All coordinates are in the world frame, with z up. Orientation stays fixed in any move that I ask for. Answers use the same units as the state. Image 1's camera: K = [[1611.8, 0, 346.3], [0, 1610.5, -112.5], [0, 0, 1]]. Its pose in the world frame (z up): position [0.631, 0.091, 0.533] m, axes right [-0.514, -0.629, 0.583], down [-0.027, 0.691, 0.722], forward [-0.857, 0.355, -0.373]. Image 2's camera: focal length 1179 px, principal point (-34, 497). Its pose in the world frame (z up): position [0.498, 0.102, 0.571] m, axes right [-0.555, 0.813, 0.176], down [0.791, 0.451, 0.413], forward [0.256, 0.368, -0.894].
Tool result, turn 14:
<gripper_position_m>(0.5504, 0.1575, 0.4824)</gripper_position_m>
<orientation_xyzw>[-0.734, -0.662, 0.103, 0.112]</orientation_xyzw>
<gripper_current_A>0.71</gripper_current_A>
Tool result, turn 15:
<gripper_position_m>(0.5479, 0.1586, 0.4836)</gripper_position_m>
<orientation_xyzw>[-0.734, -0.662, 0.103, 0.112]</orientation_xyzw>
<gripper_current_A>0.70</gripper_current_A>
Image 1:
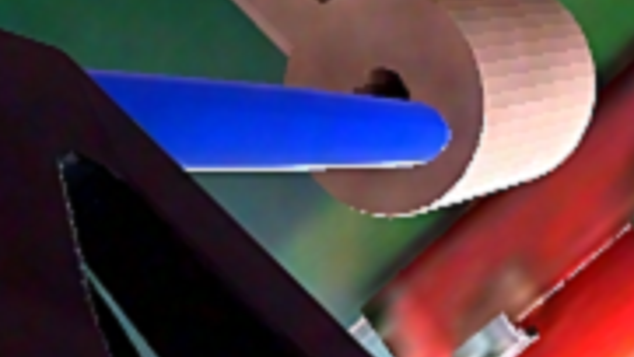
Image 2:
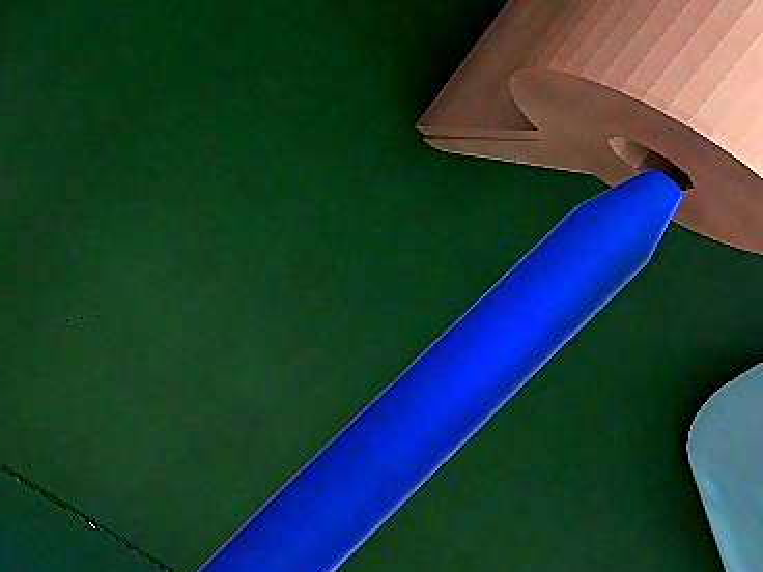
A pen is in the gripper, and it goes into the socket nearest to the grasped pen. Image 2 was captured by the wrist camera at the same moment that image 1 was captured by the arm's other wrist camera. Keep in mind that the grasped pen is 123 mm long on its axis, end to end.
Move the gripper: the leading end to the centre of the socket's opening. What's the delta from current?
(-0.0029, 0.0044, -0.0083)
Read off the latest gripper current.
0.70 A
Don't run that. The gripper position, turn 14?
(0.5504, 0.1575, 0.4824)
